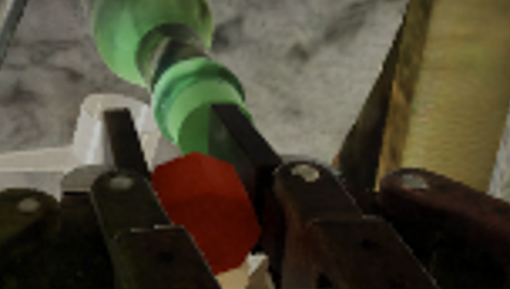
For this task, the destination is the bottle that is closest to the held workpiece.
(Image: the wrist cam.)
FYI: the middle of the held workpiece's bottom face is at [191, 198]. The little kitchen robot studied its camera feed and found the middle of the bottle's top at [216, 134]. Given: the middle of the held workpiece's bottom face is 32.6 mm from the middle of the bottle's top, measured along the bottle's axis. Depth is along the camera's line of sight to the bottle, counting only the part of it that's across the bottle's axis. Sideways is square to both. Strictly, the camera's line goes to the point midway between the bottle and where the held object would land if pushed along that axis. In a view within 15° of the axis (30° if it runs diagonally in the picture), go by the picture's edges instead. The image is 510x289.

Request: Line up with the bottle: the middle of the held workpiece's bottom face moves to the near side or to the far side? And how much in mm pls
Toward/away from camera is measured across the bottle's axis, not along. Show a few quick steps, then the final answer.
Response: Leading end at [191, 198], bottle at [216, 134]
Gap along the axis ≈ 32.6 mm
Pushed straight on, it lands at [161, 129]
Its miss has a component of 29.3 px to the near side
Scale that way ≈ 3.11 px/mm
Offset = 29.3 / 3.11 = 9.4 mm
Answer: Far side, 9.4 mm
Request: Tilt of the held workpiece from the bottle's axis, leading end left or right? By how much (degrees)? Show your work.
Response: Leading end at [191, 198]
10 mm back along its center line: [202, 227]
If it were straight, that would be at [203, 226]
The difference has a component of 1.8 px left
At about 4.72 px/mm, that's 1.8 / 4.72 = 0.4 mm
Its tail end leans asin(0.4 / 10) = 2° that way, so its leading end points right
Answer: Right, 2°
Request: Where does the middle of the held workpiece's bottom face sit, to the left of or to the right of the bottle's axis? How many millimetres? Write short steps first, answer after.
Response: Leading end at [191, 198], bottle at [216, 134]
Gap along the axis ≈ 32.6 mm
Pushed straight on, it lands at [161, 129]
Its miss has a component of 46.1 px left
Scale that way ≈ 3.64 px/mm
Offset = 46.1 / 3.64 = 12.7 mm
Answer: Left, 12.7 mm
